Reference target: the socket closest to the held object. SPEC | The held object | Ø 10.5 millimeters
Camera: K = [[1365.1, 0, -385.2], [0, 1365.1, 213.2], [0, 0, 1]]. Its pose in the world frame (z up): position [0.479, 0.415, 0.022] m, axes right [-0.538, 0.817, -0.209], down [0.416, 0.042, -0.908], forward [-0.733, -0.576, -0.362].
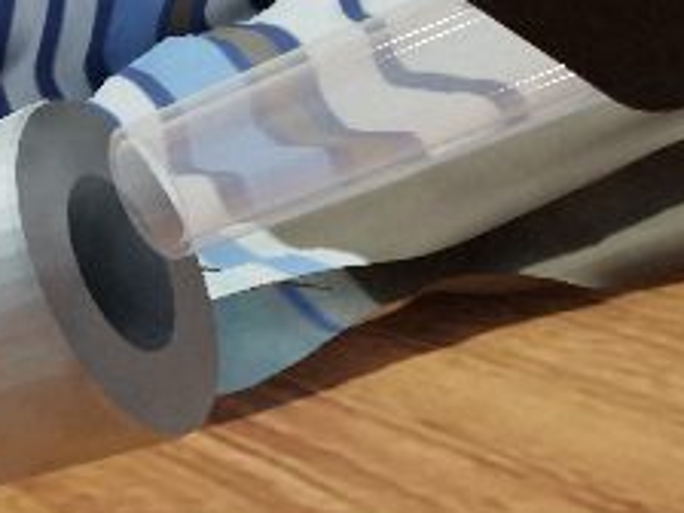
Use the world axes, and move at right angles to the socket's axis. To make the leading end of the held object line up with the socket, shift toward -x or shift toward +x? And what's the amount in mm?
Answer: 4.8 mm +x
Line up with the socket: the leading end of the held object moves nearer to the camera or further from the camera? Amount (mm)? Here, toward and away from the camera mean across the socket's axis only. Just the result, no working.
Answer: 3.8 mm nearer
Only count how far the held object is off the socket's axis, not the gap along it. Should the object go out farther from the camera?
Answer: No
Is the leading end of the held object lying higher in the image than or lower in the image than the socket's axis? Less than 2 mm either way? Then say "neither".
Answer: higher
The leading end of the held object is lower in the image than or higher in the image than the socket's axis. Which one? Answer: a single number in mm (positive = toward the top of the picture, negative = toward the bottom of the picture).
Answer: 4.0
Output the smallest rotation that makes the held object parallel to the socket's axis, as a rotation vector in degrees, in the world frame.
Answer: [0, 0, 0]
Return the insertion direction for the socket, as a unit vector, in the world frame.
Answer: [0.00, -0.90, -0.43]
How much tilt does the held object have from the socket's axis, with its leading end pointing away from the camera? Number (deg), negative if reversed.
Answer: 0
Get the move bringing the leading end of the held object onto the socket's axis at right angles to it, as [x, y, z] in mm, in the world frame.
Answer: [4.8, 1.1, -2.4]
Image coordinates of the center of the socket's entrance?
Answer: (122, 261)
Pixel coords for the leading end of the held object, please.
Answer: (150, 192)
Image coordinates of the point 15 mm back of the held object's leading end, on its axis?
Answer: (357, 108)
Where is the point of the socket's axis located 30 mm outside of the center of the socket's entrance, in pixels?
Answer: (593, 90)
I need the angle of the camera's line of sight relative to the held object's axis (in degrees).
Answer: 67
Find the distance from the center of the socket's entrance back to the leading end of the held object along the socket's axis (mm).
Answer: 2.3
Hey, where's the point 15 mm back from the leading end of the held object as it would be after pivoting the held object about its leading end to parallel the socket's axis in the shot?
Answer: (357, 110)
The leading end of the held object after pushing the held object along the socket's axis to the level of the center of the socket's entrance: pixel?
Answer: (121, 203)
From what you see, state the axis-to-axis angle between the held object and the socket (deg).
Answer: 0
